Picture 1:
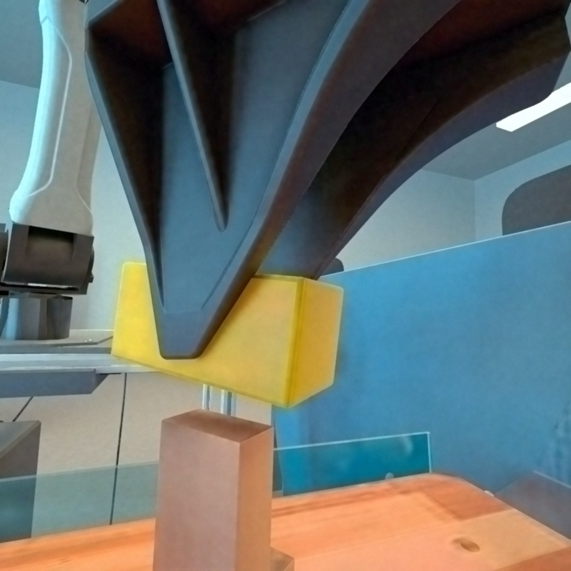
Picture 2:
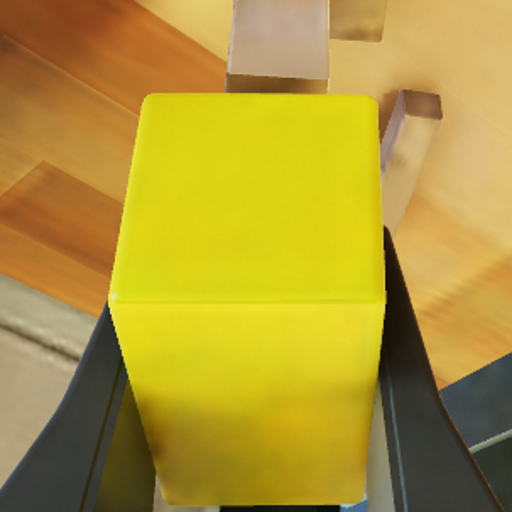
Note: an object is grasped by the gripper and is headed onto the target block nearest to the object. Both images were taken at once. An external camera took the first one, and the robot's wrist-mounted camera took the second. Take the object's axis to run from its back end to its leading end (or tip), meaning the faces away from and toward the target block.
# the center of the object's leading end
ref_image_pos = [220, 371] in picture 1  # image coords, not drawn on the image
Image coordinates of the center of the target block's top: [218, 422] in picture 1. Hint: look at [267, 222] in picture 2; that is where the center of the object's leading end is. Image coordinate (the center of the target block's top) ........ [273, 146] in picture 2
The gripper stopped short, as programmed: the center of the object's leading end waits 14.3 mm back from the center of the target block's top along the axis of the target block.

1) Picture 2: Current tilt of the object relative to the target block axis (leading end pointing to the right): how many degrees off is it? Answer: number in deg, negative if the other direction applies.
0
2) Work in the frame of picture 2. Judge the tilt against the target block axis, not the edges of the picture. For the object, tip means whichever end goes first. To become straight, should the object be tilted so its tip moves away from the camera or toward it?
It should be tilted so its tip moves away from the camera.
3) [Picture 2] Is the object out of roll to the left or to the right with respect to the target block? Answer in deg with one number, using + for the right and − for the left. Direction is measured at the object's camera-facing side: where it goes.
-4
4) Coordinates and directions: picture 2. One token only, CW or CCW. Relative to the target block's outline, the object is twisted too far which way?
CCW
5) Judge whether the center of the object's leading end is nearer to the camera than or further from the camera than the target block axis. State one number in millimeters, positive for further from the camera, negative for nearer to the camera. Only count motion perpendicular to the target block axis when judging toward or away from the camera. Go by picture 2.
0.1
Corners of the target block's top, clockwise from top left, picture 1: [161, 419], [200, 407], [276, 425], [242, 442]
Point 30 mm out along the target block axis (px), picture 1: [222, 316]
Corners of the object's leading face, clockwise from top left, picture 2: [142, 88], [378, 90], [360, 321], [183, 322]
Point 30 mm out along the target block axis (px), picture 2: [264, 318]
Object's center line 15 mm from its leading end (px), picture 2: [262, 320]
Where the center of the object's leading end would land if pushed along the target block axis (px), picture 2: [271, 147]
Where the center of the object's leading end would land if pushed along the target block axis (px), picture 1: [217, 422]
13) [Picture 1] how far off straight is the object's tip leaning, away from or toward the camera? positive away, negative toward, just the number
+4°
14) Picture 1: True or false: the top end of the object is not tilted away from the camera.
True
